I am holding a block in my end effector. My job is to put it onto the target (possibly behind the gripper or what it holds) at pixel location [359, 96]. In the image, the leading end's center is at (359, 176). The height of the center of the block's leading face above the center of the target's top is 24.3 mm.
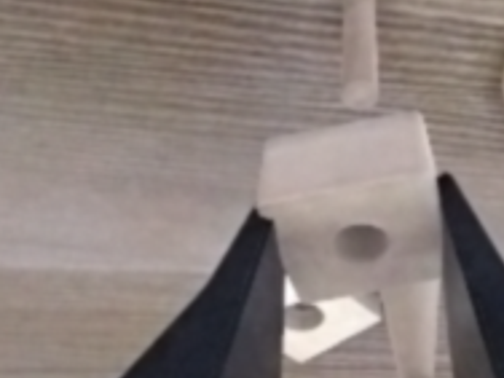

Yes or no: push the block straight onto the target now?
Yes. It's lined up and straight, so slide it straight on.
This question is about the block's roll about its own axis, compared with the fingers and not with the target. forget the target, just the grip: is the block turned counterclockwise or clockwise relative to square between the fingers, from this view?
counterclockwise
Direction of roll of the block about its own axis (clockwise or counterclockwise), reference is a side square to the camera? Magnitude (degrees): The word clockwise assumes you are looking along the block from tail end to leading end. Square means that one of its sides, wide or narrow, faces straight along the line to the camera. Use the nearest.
Counterclockwise, 12°
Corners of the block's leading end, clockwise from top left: (263, 138), (421, 106), (446, 210), (304, 237)
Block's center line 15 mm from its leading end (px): (360, 241)
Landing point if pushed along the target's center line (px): (358, 95)
